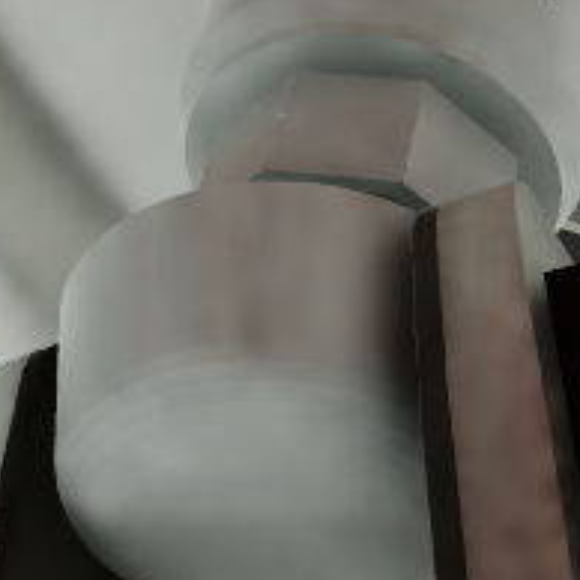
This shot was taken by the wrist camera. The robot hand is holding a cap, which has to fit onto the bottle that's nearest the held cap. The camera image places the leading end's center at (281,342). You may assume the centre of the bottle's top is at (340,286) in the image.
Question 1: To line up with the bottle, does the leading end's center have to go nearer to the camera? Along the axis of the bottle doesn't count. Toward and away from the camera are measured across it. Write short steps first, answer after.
Leading end at (281,342), bottle at (340,286)
Gap along the axis ≈ 9.8 mm
Pushed straight on, it lands at (308,244)
Its miss has a component of 32.7 px nearer to the camera
Scale that way ≈ 8.29 px/mm
Offset = 32.7 / 8.29 = 3.9 mm
Answer: no

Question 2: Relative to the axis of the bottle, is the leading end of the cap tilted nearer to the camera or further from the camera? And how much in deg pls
3° further

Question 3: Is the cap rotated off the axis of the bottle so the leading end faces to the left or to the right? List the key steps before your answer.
Leading end at (281,342)
10 mm back along its center line: (275,458)
If it were straight, that would be at (248,457)
The difference has a component of 26.5 px to the right
At about 14.97 px/mm, that's 26.5 / 14.97 = 1.8 mm
Its tail end leans asin(1.8 / 10) = 10° that way, so its leading end points to the left
Answer: left

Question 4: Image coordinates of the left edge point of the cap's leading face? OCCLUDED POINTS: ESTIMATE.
(60,313)

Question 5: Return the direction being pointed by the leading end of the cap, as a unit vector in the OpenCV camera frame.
[0.08, -0.71, 0.70]

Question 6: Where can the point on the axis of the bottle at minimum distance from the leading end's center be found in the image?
(315,385)
